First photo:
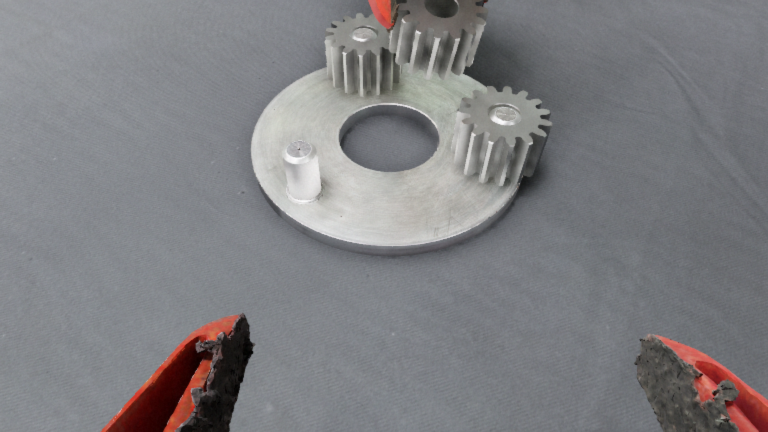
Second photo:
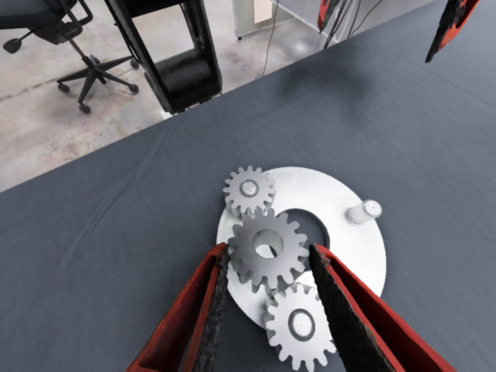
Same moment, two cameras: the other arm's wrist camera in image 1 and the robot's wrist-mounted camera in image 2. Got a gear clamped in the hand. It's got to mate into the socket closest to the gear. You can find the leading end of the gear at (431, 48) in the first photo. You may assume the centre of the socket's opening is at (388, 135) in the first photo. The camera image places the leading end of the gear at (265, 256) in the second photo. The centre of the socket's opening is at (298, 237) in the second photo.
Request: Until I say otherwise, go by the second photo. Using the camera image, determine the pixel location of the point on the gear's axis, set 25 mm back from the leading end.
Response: (268, 243)

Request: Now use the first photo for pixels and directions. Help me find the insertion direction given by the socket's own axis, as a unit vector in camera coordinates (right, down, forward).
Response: [-0.01, 0.63, 0.77]

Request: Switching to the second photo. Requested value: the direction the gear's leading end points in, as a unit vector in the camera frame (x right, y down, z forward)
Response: [0.02, 0.60, 0.80]

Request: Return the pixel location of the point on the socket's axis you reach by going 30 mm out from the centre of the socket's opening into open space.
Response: (308, 231)

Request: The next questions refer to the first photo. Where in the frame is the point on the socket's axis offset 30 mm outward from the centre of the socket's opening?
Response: (390, 85)

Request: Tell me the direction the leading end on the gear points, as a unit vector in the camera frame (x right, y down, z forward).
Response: [-0.10, 0.46, 0.88]

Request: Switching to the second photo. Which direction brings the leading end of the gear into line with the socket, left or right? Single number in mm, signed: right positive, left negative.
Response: 30

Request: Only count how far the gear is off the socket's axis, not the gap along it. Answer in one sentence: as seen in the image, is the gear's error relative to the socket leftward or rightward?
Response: Its error is leftward.

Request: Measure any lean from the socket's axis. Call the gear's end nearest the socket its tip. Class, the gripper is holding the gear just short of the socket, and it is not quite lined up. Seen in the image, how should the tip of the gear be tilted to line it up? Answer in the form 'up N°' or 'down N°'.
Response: up 13°

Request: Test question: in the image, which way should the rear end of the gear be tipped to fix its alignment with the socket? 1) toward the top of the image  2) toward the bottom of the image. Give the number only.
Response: 2

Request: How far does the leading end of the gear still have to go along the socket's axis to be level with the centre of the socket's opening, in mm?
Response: 32 mm

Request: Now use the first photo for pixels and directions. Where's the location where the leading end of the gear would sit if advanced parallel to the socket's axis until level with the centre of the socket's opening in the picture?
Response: (426, 101)

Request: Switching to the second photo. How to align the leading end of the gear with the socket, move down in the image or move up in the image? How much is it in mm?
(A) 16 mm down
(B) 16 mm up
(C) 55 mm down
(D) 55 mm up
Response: B

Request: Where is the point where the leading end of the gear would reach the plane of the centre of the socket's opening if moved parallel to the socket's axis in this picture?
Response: (262, 258)
